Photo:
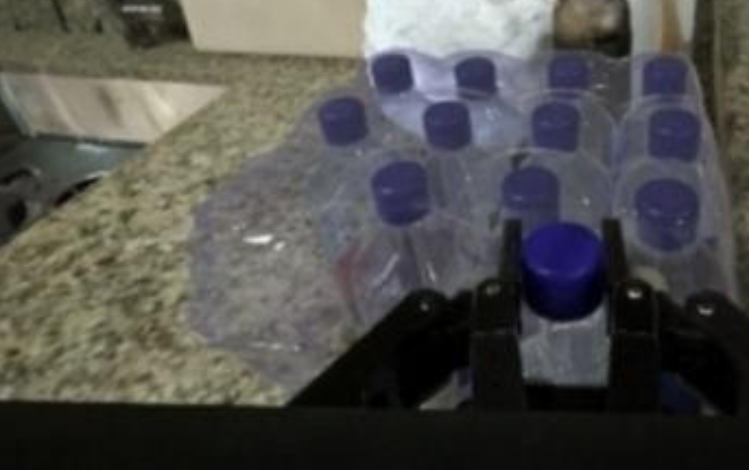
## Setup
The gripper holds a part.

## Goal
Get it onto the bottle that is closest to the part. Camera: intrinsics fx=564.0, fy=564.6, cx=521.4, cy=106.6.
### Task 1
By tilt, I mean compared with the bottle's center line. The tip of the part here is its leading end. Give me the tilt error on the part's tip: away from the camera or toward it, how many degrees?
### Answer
Toward the camera, 4°
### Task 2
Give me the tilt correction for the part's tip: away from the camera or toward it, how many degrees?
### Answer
Away from the camera, 4°
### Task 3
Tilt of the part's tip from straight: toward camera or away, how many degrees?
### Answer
Toward, 4°
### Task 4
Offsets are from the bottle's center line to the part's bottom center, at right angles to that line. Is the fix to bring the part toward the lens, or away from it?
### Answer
Toward the lens, 1.9 mm.
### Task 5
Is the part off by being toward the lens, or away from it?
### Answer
Away from the lens, 1.9 mm.
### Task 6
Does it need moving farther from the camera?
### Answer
No.
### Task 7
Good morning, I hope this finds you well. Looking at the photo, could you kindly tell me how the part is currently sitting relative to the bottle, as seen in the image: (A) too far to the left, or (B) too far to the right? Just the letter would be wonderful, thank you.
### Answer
A
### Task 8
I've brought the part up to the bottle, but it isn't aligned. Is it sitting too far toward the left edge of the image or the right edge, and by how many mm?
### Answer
The left edge, 2.7 mm
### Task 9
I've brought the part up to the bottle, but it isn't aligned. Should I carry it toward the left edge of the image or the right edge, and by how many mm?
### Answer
The right edge, 2.7 mm
